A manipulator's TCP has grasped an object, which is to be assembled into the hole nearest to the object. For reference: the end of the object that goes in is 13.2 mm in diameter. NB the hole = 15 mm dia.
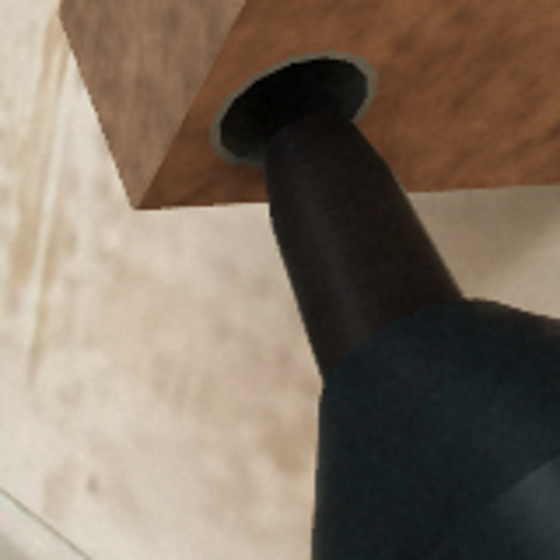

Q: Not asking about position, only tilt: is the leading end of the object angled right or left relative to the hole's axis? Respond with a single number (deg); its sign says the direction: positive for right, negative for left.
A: 1
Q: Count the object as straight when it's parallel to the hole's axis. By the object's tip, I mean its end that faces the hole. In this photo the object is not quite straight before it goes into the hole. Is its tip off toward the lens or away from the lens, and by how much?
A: Away from the lens, 6°
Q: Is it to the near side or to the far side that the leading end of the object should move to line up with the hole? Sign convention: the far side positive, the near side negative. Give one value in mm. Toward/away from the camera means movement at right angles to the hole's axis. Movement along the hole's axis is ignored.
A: -6.4
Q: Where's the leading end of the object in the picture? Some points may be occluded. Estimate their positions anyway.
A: [310, 148]
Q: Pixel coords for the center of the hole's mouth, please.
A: [294, 110]
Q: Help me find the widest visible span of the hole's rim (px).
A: 157 px
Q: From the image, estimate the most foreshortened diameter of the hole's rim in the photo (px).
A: 85 px
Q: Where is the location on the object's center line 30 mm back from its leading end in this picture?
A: [423, 407]
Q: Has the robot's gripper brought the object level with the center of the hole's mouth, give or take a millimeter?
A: Yes
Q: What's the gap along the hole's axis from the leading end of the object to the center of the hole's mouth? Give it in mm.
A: 0.5 mm
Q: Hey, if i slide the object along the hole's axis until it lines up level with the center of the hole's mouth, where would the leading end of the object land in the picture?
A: [308, 144]
